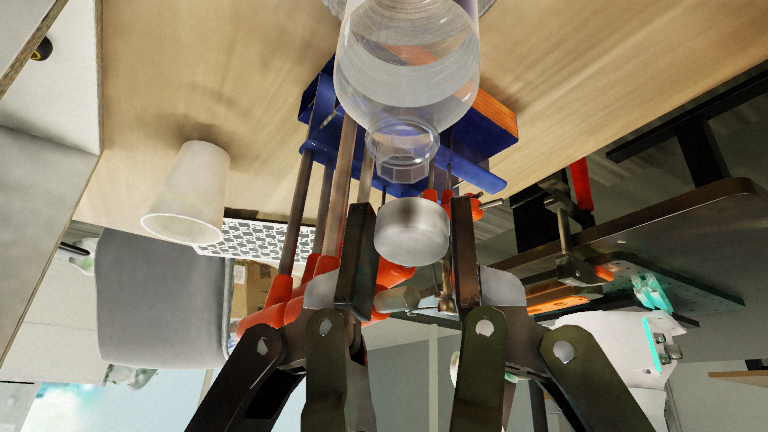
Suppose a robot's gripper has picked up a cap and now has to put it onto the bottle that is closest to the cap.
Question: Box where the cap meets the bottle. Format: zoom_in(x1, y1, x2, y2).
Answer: zoom_in(320, 110, 480, 270)
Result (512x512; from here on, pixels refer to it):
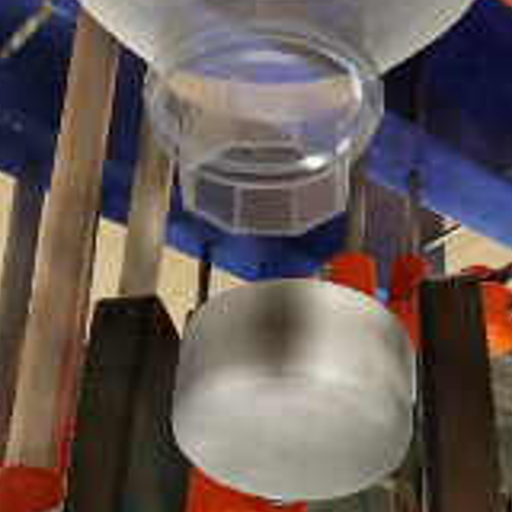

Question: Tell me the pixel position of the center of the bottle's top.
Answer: (264, 190)

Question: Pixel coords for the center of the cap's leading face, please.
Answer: (295, 355)

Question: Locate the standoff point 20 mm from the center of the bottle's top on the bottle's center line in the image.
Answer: (259, 336)

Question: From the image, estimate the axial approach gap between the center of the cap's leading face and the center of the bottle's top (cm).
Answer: 2.24 cm

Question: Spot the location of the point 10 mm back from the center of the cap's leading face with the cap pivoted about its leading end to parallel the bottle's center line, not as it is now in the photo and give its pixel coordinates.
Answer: (293, 437)

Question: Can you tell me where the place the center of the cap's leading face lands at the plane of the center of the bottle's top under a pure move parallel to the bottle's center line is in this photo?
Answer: (299, 190)

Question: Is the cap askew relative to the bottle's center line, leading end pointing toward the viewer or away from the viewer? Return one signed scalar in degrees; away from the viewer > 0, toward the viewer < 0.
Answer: 10

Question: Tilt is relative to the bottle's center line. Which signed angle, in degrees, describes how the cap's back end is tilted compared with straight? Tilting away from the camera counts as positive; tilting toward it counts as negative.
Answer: -10°

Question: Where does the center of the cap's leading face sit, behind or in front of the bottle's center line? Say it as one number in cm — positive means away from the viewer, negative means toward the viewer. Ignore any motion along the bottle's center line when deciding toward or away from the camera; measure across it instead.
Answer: -0.03

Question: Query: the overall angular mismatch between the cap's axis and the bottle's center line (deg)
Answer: 10°
